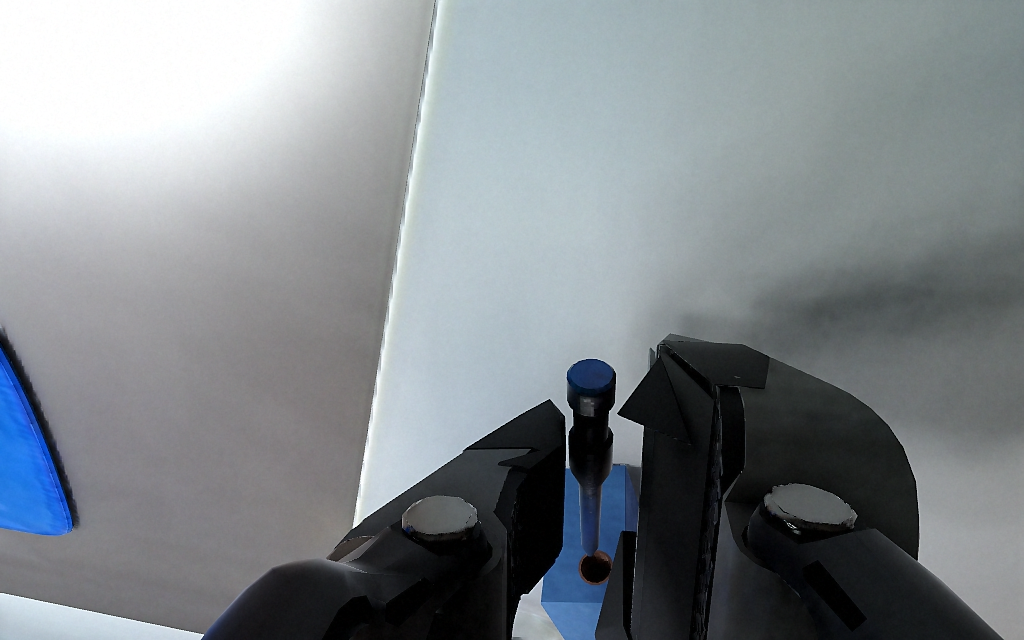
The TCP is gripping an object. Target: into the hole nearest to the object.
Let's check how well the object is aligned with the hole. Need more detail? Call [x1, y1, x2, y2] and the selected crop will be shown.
[510, 460, 660, 610]
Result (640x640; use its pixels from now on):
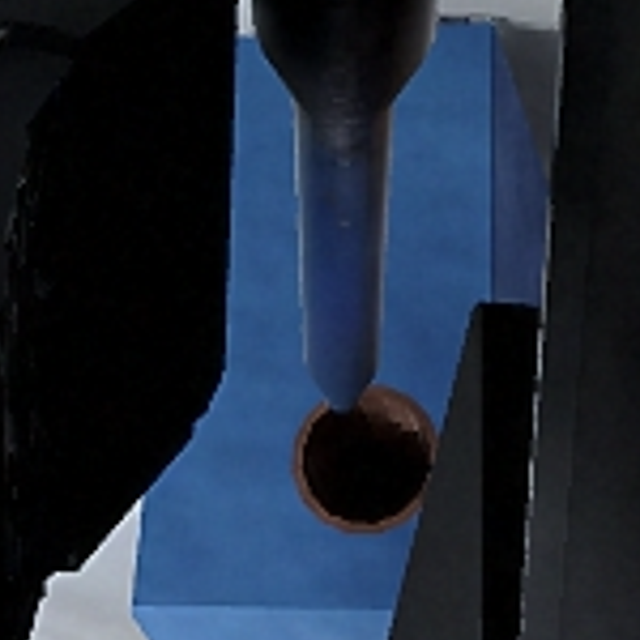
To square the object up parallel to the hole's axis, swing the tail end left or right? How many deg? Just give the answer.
left, 13°
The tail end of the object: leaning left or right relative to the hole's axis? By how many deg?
right, 13°
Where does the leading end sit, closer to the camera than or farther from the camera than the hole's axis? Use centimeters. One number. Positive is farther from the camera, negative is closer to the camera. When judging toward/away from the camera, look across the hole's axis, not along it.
-0.02
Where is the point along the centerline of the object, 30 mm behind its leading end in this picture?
[343, 44]
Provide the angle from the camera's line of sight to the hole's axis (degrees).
27°
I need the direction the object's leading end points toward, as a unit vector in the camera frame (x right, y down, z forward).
[0.08, 0.78, 0.62]
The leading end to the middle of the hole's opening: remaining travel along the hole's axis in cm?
0.71 cm
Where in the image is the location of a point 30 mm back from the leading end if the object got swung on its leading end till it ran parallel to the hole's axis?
[192, 86]
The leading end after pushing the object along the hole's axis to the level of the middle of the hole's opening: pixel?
[370, 459]
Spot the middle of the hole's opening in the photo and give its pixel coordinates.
[365, 457]
